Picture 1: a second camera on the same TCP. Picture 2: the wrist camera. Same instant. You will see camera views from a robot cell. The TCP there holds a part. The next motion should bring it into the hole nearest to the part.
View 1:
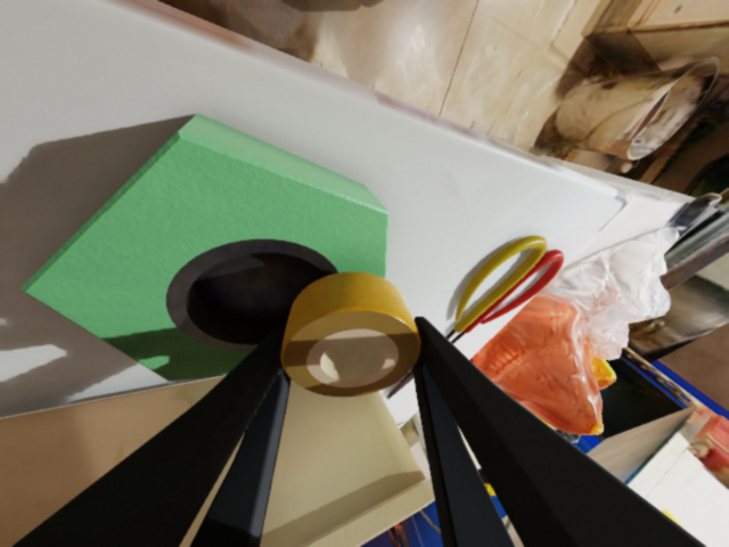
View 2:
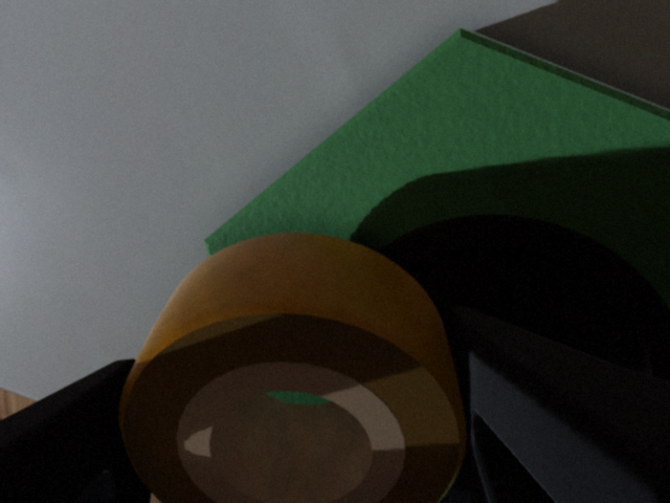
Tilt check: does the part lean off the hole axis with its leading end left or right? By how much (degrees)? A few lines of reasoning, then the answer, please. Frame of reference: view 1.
Leading end at [350, 318]
10 mm back along its center line: [351, 339]
If it were straight, that would be at [358, 340]
The difference has a component of 6.8 px left
At about 2.93 px/mm, that's 6.8 / 2.93 = 2.3 mm
Its back end leans asin(2.3 / 10) = 13° that way, so its leading end points right
=> right, 13 deg
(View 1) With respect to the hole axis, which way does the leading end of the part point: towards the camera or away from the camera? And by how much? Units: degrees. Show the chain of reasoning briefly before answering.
If it were straight, the part would be seen about 55° from end-on
It's seen about 45° from end-on
Its back end leans 55 - 45 = 10° towards the camera, so its leading end points away from the camera
=> away, 10 deg
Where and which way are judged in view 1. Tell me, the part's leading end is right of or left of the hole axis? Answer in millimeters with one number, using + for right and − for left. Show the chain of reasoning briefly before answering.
Leading end at [350, 318], hole at [267, 305]
Gap along the axis ≈ 8.7 mm
Pushed straight in, it lands at [343, 301]
Its miss has a component of 74.4 px right
Scale that way ≈ 2.78 px/mm
Offset = 74.4 / 2.78 = 26.8 mm
=> 26.8
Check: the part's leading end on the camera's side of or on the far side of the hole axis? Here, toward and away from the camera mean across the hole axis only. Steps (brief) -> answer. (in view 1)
View 1: leading end at [350, 318], hole at [267, 305]
View 2: leading end at [303, 355], hole at [490, 381]
Let g be the gap along the axis, d the offset away from view 1's camera, and s the offset to the right in view 1
s ≈ 26.8 mm
In view 1 it looks 7.8 mm out along the axis: 0.74 g + 0.66 d - 0.14 s = 7.8
In view 2 it looks -0.1 mm out along the axis: 0.54 g - 0.84 d + 0.07 s = -0.1
Solving: g = 8.6 mm, d = 7.9 mm
=> far side
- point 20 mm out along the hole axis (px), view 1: [271, 357]
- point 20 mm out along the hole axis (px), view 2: [483, 469]
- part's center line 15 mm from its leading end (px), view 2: [293, 430]
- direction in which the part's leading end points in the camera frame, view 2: [0.04, -0.48, 0.88]
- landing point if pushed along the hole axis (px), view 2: [321, 329]
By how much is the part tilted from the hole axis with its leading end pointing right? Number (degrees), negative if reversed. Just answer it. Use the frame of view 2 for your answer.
-16
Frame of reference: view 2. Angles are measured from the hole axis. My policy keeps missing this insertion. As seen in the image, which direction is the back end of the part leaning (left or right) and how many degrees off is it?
Right, 16 degrees
